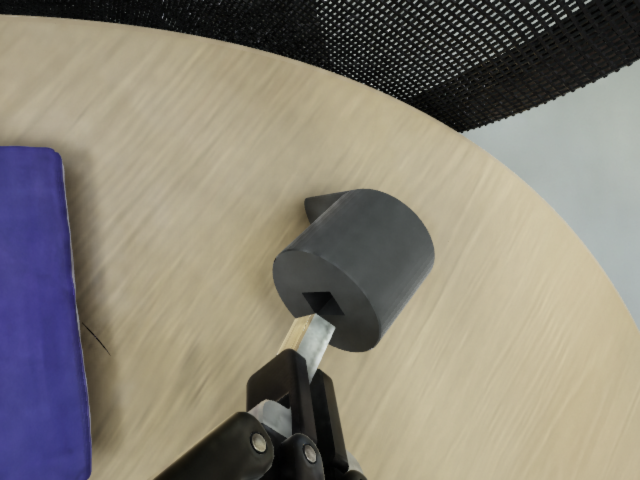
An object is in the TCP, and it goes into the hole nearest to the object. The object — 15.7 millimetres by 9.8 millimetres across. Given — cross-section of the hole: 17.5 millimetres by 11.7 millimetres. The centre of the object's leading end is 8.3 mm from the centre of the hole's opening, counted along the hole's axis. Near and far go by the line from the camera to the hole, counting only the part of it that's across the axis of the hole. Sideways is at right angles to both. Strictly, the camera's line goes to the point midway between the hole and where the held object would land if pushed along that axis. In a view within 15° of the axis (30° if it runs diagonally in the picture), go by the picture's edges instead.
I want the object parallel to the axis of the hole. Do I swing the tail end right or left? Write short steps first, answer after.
Leading end at (315, 322)
10 mm back along its center line: (304, 345)
If it were straight, that would be at (299, 340)
The difference has a component of 7.0 px right
At about 2.73 px/mm, that's 7.0 / 2.73 = 2.6 mm
Its tail end leans asin(2.6 / 10) = 15° that way, so its leading end points left
Answer: Left
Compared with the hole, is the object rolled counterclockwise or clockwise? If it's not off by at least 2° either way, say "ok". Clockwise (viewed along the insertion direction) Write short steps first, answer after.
Across its leading end, its midline runs from (305, 315) to (324, 329)
Matched to the hole, that would run from (307, 314) to (323, 329)
So it's rolled about 12° counterclockwise
Answer: Counterclockwise
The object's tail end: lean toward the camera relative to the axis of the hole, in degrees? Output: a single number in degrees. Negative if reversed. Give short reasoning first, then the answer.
If it were straight, the object would be seen about 62° from end-on
It's seen about 68° from end-on
Its tail end leans 68 - 62 = 6° away from the camera, so its leading end points toward the camera
Answer: -6
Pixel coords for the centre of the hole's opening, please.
(322, 303)
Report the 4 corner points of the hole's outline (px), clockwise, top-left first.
(301, 292), (330, 291), (345, 315), (315, 314)
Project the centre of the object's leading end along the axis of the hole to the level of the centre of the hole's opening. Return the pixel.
(327, 307)
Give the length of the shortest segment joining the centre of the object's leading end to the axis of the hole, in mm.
2.5
